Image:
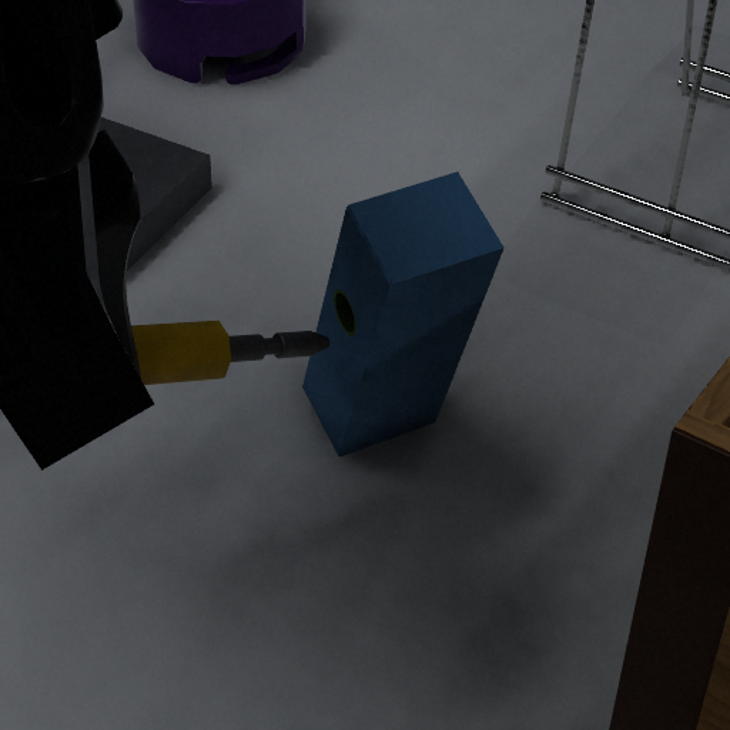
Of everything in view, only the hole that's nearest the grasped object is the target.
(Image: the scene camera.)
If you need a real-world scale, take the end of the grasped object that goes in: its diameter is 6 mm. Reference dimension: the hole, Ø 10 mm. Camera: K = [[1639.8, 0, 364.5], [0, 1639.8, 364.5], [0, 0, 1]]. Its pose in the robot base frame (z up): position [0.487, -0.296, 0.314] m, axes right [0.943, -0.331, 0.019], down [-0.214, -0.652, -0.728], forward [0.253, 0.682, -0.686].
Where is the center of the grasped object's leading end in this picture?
[327, 342]
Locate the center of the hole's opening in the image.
[344, 312]
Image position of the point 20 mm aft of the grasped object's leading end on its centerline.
[253, 347]
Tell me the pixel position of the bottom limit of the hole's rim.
[351, 332]
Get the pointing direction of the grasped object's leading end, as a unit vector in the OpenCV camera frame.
[0.83, -0.07, 0.55]
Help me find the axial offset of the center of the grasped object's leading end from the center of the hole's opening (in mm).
8.7
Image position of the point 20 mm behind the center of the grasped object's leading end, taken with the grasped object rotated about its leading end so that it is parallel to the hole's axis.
[250, 368]
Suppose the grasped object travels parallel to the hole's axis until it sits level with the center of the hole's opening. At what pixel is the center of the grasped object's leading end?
[360, 331]
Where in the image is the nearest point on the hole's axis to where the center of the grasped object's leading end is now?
[312, 323]
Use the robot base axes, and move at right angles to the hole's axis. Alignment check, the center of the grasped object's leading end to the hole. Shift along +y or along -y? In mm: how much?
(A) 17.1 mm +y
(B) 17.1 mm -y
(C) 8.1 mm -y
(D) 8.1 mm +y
D
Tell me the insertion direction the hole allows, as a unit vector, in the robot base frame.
[0.99, 0.14, 0.00]
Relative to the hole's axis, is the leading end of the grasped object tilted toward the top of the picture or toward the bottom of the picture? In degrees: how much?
12 degrees down
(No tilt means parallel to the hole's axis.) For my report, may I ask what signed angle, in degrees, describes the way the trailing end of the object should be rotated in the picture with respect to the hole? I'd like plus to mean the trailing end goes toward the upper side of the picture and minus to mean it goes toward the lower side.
-12°
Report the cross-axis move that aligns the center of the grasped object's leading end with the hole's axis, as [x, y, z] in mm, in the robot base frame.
[-1.2, 8.1, -0.7]
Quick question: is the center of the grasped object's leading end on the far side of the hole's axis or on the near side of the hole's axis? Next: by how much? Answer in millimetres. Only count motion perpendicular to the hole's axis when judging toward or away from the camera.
6.2 mm to the near side
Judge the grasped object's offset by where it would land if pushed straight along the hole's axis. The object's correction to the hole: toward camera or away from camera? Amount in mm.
Away from camera, 6.2 mm.
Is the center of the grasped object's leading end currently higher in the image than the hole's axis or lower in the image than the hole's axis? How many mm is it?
5.3 mm lower
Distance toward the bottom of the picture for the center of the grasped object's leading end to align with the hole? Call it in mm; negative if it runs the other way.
-5.3
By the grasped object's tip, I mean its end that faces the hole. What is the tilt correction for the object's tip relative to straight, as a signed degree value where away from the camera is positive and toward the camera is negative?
-13°
